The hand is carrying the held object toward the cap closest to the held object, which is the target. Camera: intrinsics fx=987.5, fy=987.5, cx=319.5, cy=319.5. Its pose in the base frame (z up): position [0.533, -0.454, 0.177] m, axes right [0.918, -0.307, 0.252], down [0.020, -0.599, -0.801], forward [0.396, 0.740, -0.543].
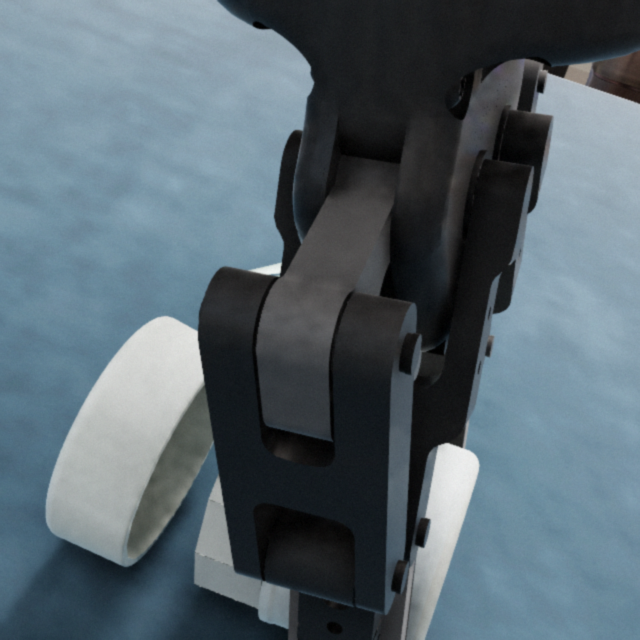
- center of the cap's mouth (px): x=184, y=458
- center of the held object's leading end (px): x=238, y=487
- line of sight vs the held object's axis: 78°
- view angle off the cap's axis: 79°
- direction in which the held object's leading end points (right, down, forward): [-0.93, -0.31, 0.18]
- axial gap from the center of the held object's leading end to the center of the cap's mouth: 12.9 mm
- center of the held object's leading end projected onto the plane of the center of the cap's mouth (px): x=187, y=461
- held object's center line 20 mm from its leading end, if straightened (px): x=318, y=527
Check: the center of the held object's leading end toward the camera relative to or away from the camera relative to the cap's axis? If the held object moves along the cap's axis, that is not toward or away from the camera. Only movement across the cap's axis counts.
away
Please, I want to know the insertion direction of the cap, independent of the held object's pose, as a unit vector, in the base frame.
[-0.78, 0.62, 0.05]
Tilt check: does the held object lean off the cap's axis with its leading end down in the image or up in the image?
down
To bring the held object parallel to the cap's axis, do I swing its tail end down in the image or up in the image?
down
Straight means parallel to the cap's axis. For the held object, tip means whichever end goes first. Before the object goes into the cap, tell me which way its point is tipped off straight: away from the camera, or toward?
Away
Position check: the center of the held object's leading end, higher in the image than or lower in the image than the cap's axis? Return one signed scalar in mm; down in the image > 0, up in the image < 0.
0.3
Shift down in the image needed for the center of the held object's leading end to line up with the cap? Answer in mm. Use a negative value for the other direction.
-0.3
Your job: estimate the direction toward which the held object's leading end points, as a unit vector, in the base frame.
[-0.79, 0.61, -0.09]
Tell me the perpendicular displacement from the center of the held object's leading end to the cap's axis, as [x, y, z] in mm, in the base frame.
[-1.9, -2.7, 3.6]
